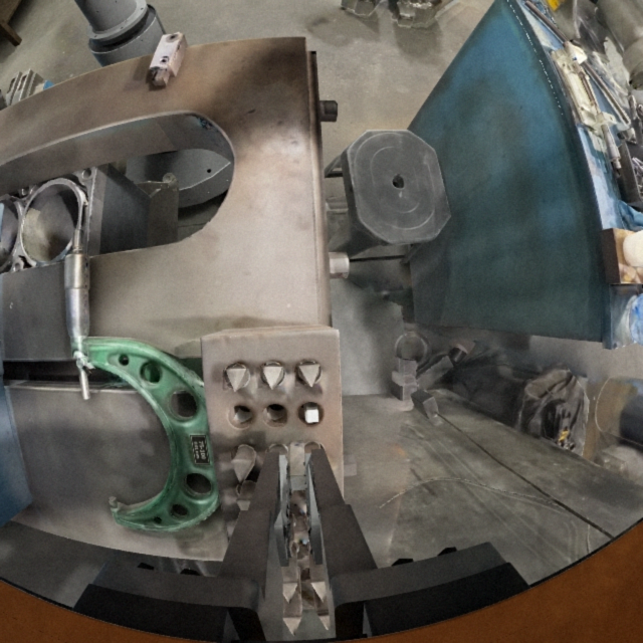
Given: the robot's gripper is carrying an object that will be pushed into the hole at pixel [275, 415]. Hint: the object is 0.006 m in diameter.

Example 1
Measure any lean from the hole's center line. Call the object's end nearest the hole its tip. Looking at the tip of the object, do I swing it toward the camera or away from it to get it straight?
Away
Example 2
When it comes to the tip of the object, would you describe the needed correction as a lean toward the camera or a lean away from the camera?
Away
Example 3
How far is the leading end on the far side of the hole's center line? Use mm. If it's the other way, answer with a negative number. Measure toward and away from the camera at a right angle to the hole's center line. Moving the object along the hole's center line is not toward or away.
3.5
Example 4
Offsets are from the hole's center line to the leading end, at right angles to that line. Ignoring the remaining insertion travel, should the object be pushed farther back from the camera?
No.
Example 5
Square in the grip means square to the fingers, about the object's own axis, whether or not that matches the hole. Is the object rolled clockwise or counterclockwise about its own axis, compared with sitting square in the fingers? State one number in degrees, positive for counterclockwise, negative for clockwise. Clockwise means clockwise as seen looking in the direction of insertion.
1
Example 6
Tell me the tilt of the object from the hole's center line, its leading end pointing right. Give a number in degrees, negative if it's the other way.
1
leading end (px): [296, 447]
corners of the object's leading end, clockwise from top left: [288, 441], [303, 440], [304, 453], [289, 454]
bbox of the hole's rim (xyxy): [262, 404, 287, 427]
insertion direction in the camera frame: [-0.09, -0.03, 1.00]
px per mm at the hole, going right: 2.1
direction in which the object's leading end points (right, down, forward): [-0.08, -0.08, 0.99]
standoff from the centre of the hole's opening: 28.6 mm
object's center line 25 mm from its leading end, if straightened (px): [298, 477]
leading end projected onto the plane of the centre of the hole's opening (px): [295, 423]
